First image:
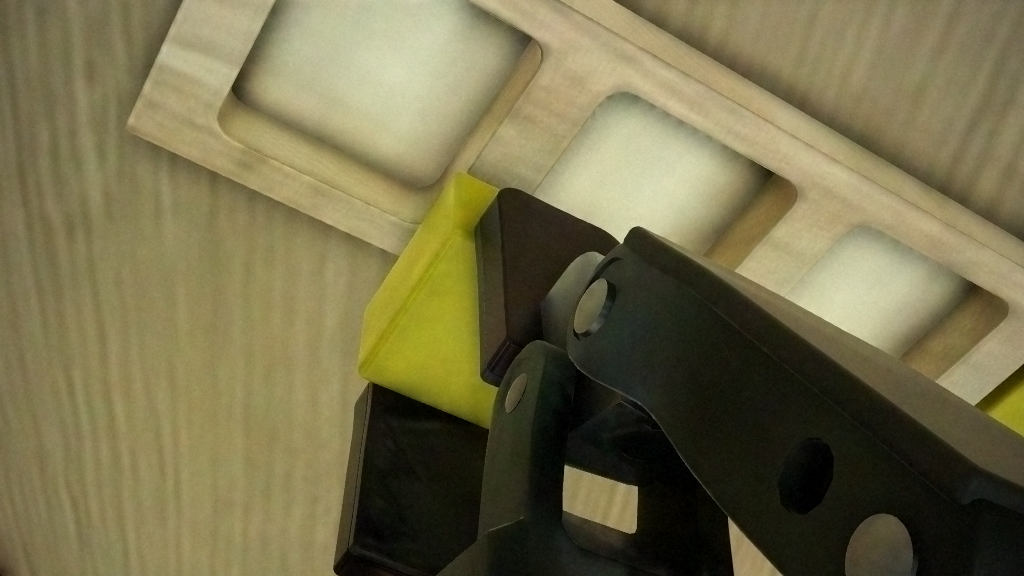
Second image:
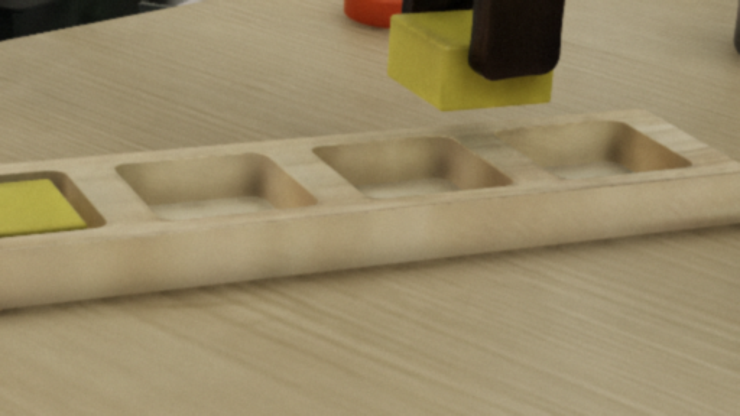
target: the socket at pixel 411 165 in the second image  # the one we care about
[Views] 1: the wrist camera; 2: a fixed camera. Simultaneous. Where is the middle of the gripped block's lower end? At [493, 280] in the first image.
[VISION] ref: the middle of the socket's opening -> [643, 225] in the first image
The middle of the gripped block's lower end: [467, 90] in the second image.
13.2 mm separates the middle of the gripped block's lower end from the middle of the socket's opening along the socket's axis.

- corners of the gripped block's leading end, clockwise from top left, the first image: [457, 166], [628, 249], [524, 378], [363, 309]
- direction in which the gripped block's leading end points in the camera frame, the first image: [-0.02, -0.61, 0.79]
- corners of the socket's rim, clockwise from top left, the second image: [306, 146], [448, 134], [520, 184], [370, 199]
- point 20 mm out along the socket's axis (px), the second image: [416, 86]
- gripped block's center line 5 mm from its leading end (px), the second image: [469, 71]
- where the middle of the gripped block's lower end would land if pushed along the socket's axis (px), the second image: [463, 140]
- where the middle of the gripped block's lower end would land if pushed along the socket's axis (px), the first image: [492, 233]
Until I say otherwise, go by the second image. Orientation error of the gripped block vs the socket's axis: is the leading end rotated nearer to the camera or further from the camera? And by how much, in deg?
0°
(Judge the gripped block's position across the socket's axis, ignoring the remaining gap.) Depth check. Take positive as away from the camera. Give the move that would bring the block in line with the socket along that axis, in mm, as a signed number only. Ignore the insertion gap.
-23
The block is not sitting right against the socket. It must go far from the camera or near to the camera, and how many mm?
Near to the camera, by 23 mm.
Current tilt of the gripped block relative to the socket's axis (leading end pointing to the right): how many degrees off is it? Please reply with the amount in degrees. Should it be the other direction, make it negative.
0
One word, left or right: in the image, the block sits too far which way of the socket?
right
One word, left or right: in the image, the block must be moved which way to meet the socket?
left
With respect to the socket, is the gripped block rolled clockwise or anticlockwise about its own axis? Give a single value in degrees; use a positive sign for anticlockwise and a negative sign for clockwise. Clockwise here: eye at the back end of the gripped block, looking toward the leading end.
1
